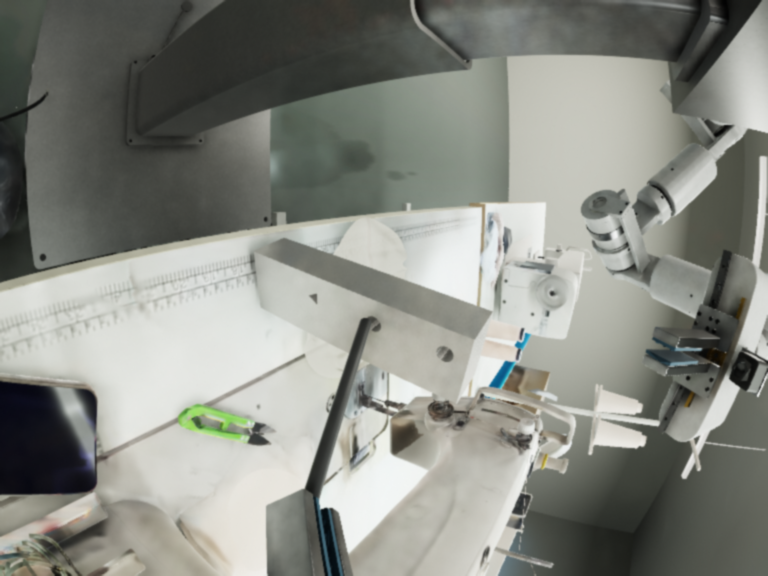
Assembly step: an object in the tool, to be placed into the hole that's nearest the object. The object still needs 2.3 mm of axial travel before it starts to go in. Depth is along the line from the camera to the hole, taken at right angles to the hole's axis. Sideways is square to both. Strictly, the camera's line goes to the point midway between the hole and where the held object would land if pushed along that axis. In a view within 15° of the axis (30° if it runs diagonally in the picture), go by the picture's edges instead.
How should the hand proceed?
Swing the object's tail end 21° toward the top of the picture and 10° further from the camera, pivoting on its leading end. Move the object 3.8 mm toward the bottom of the picture and 1.8 mm nearer to the camera. Then guide it straight in.
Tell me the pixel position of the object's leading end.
(365, 322)
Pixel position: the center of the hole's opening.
(373, 324)
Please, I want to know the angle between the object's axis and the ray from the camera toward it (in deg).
42°
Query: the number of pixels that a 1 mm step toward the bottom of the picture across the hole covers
1.6
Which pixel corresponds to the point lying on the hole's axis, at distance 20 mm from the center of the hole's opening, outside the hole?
(354, 340)
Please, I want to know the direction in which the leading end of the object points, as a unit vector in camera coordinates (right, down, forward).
[0.16, -0.56, 0.81]
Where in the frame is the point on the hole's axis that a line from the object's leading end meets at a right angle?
(371, 325)
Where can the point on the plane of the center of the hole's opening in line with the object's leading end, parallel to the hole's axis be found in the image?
(367, 320)
